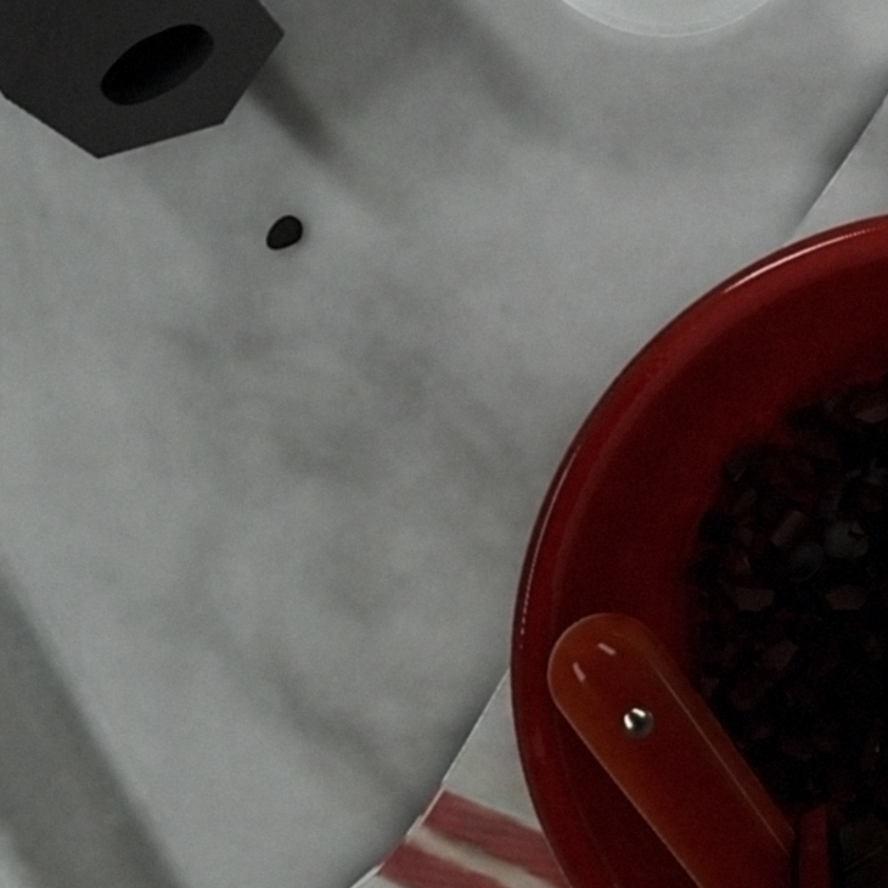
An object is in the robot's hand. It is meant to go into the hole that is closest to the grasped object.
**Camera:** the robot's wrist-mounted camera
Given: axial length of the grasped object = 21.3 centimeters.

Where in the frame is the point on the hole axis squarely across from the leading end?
(575, 623)

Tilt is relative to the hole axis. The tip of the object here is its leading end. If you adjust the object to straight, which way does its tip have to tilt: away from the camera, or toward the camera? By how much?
Away from the camera, 9 degrees

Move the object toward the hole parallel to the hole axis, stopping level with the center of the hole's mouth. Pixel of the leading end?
(155, 66)

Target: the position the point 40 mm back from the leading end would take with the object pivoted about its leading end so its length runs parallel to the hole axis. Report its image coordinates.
(735, 842)

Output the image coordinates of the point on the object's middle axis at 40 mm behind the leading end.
(728, 833)

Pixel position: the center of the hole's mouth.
(158, 65)

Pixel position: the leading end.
(573, 625)

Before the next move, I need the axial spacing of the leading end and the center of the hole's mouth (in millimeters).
109.1 mm
